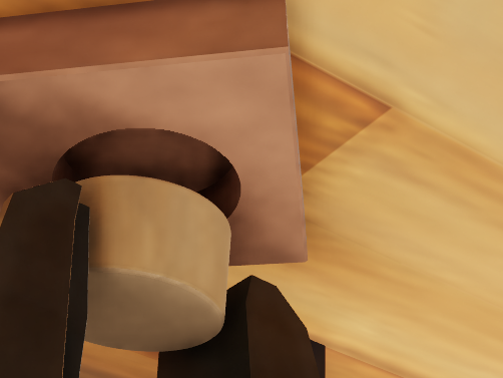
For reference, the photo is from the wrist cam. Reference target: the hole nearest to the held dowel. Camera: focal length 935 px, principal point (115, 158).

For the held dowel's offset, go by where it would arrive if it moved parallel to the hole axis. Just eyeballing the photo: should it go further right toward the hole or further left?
It should go further right.
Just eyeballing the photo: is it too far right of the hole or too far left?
It's too far left.
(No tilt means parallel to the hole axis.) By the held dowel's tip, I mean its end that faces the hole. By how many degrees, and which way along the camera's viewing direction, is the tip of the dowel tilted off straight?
6° toward the camera
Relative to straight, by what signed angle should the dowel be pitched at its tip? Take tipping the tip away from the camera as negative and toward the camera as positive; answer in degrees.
-6°
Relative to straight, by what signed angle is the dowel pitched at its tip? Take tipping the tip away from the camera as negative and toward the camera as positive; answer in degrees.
+6°
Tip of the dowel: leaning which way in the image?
Right
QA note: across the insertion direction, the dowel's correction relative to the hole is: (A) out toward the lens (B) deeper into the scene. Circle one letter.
A
